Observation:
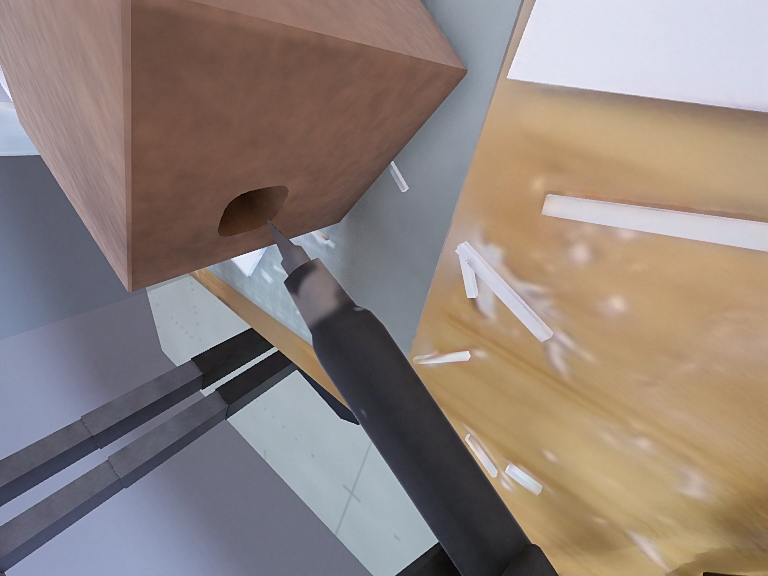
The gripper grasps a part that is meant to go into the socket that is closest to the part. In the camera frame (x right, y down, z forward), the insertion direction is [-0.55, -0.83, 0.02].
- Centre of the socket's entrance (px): (253, 212)
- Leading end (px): (267, 220)
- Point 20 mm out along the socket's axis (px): (298, 279)
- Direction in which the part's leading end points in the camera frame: [-0.56, -0.83, -0.01]
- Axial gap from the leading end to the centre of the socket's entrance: 1.1 mm
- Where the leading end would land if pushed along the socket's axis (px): (265, 217)
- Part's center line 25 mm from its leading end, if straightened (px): (318, 298)
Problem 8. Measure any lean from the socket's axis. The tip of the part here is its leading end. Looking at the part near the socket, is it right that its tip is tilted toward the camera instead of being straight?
Yes
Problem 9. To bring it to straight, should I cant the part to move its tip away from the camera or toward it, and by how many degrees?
Tip away from the camera, 2°
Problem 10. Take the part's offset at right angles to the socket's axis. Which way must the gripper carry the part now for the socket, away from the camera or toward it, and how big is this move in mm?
Toward the camera, 6.2 mm.
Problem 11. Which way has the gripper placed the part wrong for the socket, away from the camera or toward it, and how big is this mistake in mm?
Away from the camera, 6.2 mm.
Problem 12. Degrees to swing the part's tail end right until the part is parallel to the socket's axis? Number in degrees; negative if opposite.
-1
